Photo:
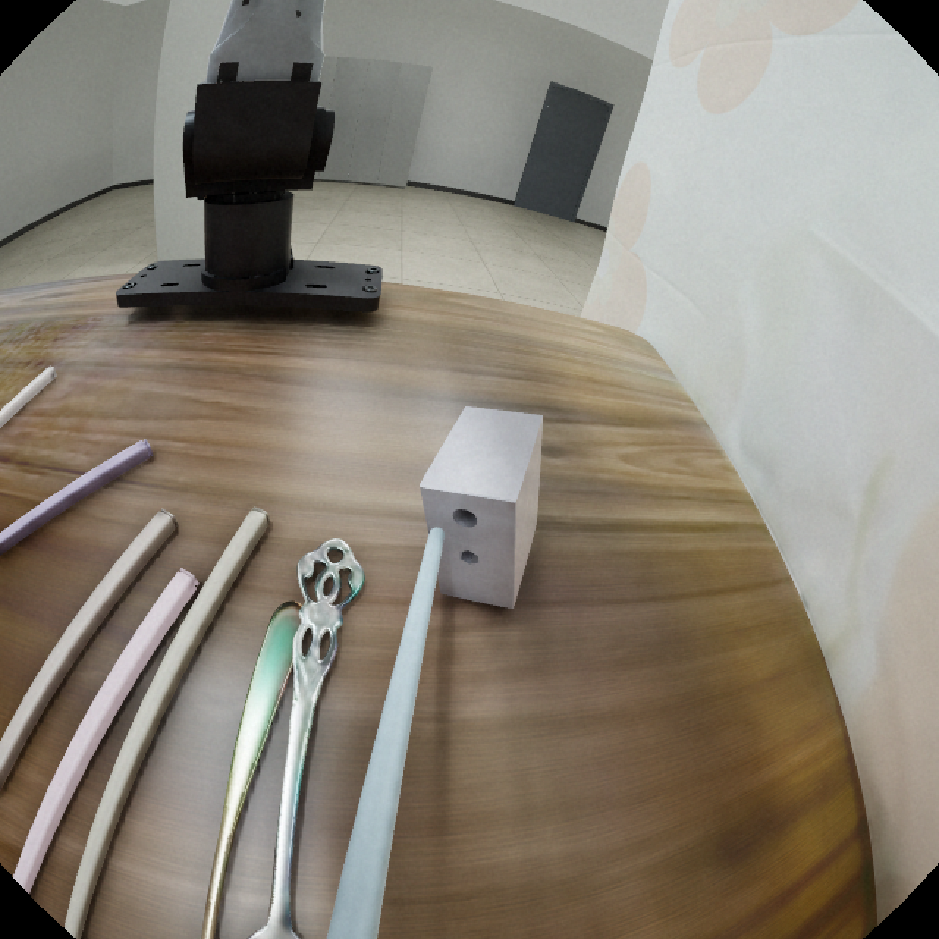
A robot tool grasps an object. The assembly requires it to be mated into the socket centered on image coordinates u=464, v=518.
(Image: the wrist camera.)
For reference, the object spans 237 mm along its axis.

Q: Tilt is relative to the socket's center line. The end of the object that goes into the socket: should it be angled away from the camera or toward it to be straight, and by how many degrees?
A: Toward the camera, 19°

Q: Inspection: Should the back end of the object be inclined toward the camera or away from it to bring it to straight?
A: The back end should be inclined 19° away from the camera.

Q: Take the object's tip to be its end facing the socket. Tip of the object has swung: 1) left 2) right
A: 1

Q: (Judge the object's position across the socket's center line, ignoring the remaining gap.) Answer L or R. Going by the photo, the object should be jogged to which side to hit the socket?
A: R

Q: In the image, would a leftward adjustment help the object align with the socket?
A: No

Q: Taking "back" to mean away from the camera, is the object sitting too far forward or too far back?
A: too far back

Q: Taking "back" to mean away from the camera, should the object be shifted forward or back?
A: forward
